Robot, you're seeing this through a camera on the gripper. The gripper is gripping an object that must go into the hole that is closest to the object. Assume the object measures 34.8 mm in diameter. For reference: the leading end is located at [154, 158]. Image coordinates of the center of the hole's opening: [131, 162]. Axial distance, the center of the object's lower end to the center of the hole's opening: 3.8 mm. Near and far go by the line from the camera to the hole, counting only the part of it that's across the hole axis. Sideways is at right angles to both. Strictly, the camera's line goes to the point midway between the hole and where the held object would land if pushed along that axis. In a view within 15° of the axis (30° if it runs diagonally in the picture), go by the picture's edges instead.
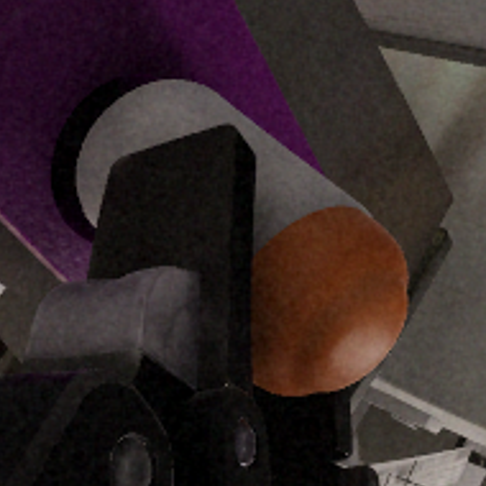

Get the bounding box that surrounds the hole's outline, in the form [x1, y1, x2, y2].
[50, 74, 199, 245]

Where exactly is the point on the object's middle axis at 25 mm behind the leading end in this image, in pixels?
[223, 222]

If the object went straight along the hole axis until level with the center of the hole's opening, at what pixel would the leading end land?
[143, 153]

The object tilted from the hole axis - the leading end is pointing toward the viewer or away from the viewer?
away

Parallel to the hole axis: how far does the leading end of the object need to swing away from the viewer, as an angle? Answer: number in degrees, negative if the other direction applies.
-2

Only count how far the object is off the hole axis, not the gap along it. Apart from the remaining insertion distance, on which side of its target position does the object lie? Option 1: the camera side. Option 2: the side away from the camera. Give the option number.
2

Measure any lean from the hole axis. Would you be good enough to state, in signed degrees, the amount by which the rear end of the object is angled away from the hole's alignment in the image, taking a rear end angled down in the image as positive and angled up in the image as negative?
+12°

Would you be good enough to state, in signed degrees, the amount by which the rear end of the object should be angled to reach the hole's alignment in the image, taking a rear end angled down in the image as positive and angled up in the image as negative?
-12°
